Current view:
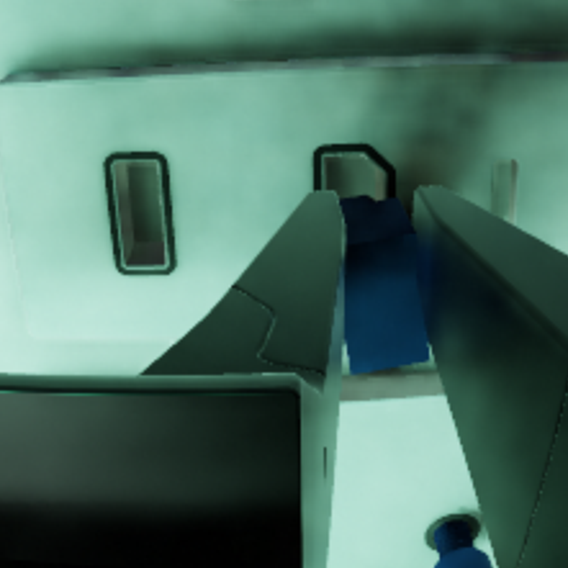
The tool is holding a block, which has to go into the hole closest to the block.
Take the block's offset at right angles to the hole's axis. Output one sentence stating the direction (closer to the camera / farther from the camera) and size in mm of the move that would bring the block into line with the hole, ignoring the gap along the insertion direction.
Move it 6.2 mm closer to the camera.

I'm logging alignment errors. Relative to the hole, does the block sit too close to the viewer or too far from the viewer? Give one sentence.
It sits too far from the viewer.

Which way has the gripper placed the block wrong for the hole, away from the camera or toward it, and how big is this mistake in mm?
Away from the camera, 6.2 mm.

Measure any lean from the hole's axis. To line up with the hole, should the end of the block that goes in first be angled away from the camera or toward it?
toward

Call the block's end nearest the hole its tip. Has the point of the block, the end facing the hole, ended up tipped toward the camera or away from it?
Away from it

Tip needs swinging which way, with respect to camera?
Toward the camera.
